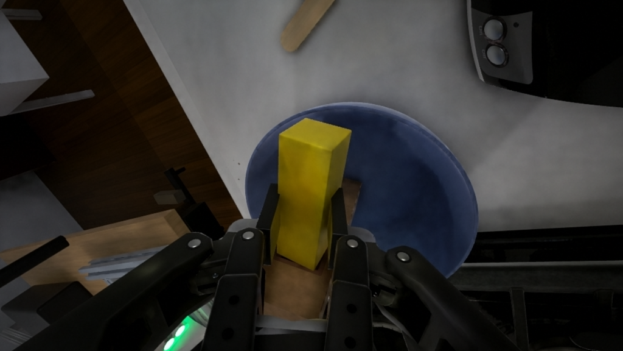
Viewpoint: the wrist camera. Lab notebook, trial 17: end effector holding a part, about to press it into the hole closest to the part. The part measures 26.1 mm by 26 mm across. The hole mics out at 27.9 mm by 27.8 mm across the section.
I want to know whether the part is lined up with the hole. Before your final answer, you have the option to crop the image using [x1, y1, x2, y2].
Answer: [230, 120, 430, 320]
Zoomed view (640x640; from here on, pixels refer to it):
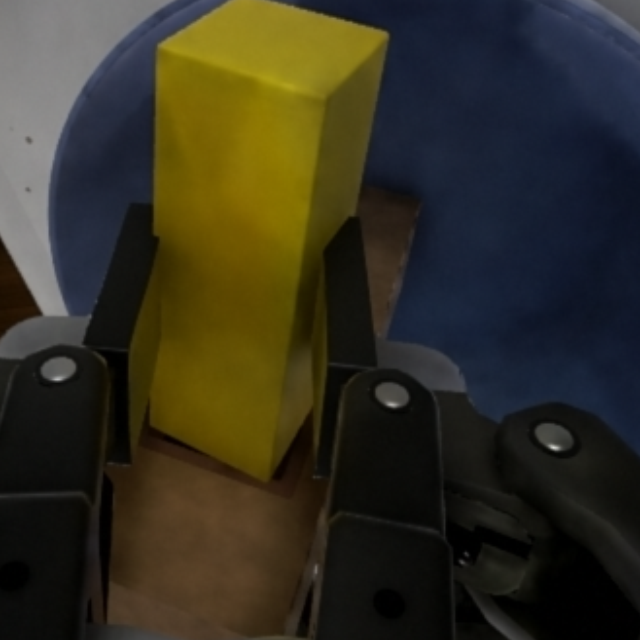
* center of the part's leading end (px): (238, 408)
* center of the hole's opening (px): (237, 405)
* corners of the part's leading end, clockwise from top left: (213, 343), (321, 390), (267, 485), (148, 426)
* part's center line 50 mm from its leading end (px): (260, 206)
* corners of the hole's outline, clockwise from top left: (201, 342), (320, 380), (280, 482), (145, 434)
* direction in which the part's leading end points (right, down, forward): [-0.09, 0.83, 0.55]
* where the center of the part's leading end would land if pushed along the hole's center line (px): (237, 413)
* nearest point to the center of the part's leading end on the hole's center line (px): (238, 400)

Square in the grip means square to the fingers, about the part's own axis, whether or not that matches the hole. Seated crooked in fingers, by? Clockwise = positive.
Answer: +24°

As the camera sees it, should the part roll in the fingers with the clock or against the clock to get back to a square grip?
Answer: against the clock

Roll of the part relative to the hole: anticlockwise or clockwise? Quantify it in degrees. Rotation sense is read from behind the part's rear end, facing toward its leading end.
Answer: clockwise, 7°

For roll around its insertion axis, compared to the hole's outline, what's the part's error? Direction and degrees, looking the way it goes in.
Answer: Clockwise 7°

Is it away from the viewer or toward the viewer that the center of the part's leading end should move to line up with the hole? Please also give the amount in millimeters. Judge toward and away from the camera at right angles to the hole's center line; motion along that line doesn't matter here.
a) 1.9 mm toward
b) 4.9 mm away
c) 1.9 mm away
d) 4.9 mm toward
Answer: c

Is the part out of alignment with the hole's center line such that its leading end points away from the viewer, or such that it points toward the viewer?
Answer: away

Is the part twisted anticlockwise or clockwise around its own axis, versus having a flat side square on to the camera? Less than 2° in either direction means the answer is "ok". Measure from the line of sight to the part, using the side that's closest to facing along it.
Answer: clockwise
